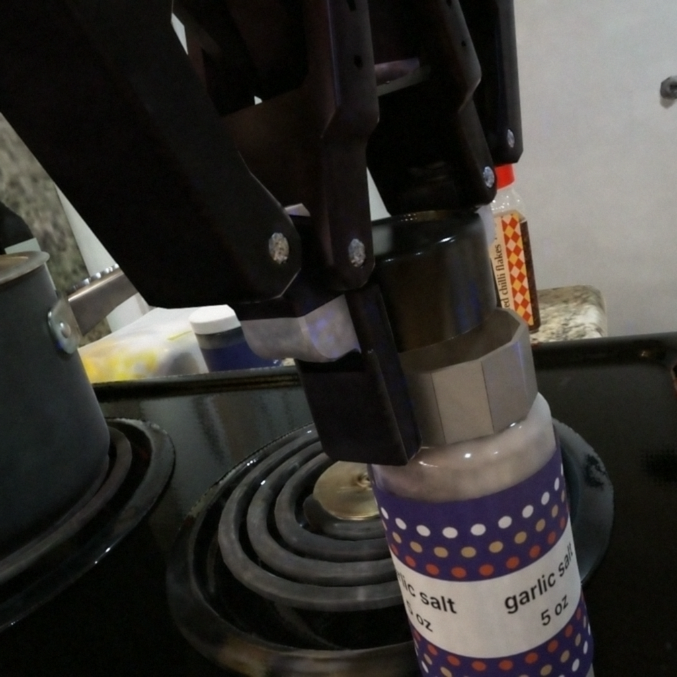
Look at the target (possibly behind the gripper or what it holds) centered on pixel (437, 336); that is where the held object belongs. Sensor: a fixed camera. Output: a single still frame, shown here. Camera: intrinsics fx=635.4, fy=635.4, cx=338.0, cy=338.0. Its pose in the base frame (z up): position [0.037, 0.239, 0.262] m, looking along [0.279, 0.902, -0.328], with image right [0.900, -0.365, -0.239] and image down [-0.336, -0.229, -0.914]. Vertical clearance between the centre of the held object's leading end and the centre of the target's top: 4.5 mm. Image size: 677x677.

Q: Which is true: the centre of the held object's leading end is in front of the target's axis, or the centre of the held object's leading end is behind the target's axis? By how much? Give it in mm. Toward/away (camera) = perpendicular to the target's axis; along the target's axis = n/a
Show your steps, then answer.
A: Lower end at (398, 322), target at (437, 336)
Gap along the axis ≈ 4.5 mm
Pushed straight on, it lands at (402, 340)
Its miss has a component of 3.7 px away from the viewer
Scale that way ≈ 1.55 px/mm
Offset = 3.7 / 1.55 = 2.4 mm
Final answer: 2.4 mm behind
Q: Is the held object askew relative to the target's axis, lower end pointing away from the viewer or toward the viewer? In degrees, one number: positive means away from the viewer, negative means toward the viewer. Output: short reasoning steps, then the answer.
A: If it were straight, the held object would be seen about 71° from end-on
It's seen about 70° from end-on
Its back end leans 71 - 70 = 1° toward the viewer, so its lower end points away from the viewer
Final answer: 1
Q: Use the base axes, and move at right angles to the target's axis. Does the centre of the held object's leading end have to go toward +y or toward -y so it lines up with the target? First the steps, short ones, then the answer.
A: Move to the right ≈ 8.1 mm, along [0.91, -0.42, 0.00]
Move away from the viewer ≈ -2.4 mm, along [0.42, 0.91, 0.00]
y: 8.1 × -0.42 + -2.4 × 0.91 = -5.6 mm
Final answer: -y
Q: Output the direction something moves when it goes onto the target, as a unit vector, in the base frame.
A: [0.00, 0.00, -1.00]
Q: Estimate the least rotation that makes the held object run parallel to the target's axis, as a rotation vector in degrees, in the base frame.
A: [-1, 0, 0]
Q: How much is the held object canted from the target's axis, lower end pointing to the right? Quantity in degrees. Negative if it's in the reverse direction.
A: -1
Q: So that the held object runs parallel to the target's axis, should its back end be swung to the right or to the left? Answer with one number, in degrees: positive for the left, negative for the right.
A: 1
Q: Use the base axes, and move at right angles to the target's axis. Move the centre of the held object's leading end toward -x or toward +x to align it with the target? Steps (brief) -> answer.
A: Move to the right ≈ 8.1 mm, along [0.91, -0.42, 0.00]
Move away from the viewer ≈ -2.4 mm, along [0.42, 0.91, 0.00]
x: 8.1 × 0.91 + -2.4 × 0.42 = 6.4 mm
Final answer: +x
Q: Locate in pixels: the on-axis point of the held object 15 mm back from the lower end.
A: (384, 259)
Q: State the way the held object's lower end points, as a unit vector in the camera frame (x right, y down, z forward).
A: [0.23, 0.91, 0.34]
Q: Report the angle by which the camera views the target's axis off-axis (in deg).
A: 69
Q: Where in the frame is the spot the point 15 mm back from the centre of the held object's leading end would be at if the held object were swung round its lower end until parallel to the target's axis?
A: (383, 259)
